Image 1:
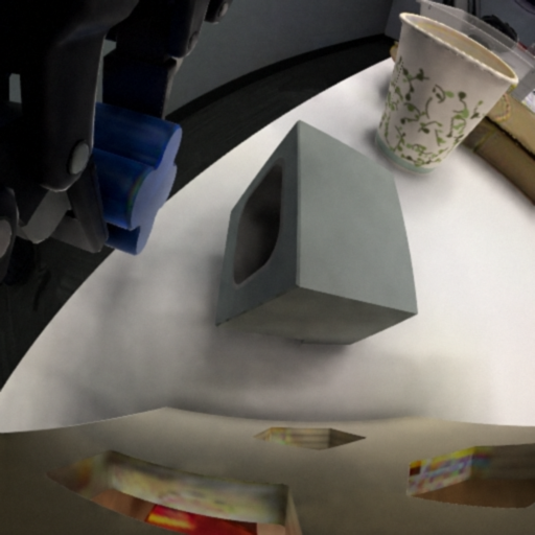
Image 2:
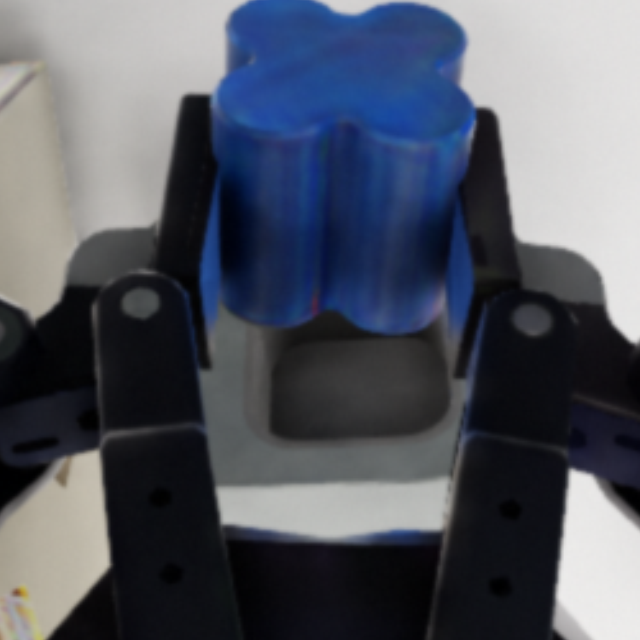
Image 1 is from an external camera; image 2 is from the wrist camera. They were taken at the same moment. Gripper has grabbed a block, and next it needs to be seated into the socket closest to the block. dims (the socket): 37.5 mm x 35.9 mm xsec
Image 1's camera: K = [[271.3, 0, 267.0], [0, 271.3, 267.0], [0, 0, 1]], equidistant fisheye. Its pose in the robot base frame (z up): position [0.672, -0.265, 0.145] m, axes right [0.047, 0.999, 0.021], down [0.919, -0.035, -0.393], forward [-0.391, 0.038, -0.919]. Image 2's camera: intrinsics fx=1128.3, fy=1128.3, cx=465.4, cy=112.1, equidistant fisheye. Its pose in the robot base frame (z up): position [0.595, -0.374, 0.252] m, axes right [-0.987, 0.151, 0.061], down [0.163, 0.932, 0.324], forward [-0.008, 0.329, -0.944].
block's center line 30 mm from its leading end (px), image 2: (340, 114)
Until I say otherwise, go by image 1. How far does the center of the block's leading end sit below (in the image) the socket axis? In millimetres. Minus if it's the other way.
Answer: -1.1
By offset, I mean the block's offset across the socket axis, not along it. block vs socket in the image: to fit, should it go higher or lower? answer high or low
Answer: low
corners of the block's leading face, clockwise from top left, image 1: (186, 114), (175, 182), (138, 264), (126, 209)
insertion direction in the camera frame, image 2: [0.01, 0.71, 0.70]
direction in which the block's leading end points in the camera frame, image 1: [0.92, 0.32, 0.24]
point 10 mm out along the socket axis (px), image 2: (345, 328)
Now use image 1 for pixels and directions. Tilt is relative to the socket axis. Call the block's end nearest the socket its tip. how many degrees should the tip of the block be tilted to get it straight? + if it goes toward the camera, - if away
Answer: -9°
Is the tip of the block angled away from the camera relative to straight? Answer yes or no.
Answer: no
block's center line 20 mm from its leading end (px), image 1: (103, 174)
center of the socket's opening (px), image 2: (350, 357)
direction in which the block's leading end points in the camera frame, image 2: [-0.12, 0.78, 0.61]
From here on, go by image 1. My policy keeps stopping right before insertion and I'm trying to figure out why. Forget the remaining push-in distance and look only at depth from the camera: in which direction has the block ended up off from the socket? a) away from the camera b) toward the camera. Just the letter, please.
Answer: b
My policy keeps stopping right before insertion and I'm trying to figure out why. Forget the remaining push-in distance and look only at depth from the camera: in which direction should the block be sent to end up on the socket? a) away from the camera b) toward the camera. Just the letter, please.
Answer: a
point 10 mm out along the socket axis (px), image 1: (228, 216)
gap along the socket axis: 34.3 mm
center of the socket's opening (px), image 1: (255, 224)
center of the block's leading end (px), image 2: (331, 255)
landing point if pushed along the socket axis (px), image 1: (258, 222)
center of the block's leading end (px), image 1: (157, 192)
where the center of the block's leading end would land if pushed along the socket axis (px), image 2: (350, 367)
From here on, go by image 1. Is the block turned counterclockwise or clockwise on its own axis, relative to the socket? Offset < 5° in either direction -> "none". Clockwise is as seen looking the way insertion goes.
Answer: none
